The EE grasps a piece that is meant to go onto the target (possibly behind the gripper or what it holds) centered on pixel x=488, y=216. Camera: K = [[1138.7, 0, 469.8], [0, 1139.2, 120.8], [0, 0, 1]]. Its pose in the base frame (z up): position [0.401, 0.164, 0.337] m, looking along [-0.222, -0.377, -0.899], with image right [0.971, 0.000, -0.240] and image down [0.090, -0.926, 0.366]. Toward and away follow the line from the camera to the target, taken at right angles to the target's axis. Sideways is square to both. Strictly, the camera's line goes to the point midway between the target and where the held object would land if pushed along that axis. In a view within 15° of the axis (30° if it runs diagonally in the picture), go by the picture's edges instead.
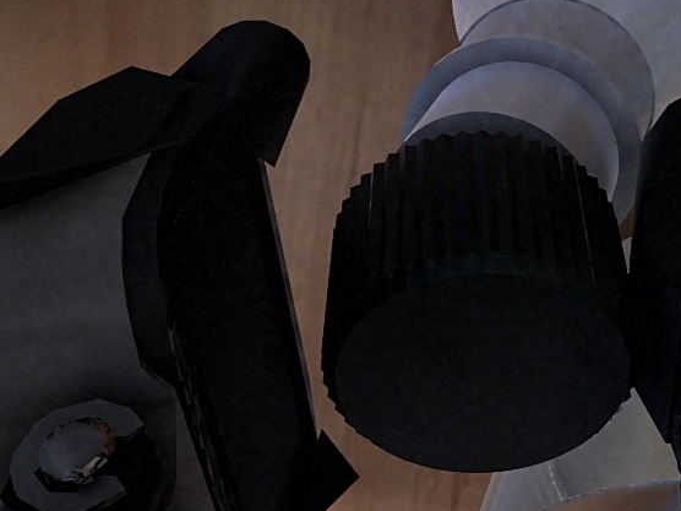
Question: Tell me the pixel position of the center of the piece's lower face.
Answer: [475, 244]
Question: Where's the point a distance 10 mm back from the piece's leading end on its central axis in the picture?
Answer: [479, 309]
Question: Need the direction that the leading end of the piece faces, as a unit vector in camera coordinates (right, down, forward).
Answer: [-0.03, -0.59, 0.81]
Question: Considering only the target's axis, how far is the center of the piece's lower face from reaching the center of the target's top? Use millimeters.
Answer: 7 mm
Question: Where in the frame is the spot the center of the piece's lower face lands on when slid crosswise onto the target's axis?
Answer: [473, 244]
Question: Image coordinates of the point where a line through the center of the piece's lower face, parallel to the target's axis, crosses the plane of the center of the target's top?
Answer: [490, 216]
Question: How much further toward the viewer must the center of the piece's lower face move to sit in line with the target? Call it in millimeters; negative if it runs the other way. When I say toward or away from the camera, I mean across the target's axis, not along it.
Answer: 0
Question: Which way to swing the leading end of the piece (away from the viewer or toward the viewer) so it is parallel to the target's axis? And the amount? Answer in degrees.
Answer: 7.1 deg away
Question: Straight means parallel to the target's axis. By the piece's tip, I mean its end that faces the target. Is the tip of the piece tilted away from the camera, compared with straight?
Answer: No
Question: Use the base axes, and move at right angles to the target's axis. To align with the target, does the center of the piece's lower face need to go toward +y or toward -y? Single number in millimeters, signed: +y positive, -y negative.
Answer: 0
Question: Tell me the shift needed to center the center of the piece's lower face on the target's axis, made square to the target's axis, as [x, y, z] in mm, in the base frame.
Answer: [-0.2, 0.0, 0.0]
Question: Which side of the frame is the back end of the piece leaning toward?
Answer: Right
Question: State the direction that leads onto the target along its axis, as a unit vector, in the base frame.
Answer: [0.00, 0.00, -1.00]
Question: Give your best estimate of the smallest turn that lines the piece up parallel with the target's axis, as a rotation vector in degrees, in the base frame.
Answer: [-14, -15, 0]
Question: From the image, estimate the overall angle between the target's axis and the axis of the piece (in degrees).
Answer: 20.9
